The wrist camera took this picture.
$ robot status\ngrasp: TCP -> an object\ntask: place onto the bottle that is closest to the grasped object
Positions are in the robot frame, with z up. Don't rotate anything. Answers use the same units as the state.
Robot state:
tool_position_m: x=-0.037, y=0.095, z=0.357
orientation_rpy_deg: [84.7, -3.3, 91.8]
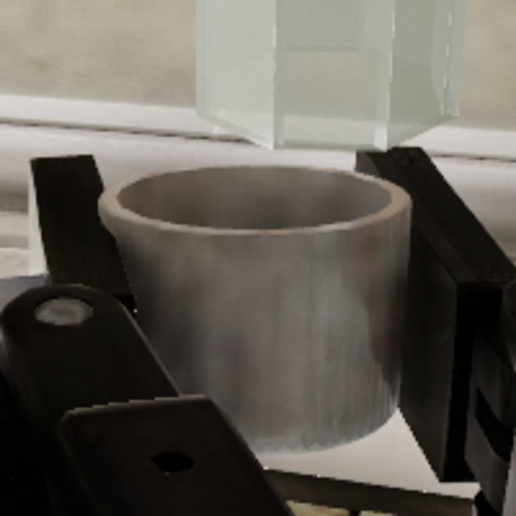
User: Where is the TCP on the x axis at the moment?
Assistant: -0.037
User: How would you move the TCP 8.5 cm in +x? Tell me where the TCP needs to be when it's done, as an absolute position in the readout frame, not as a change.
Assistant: x=0.048, y=0.095, z=0.357
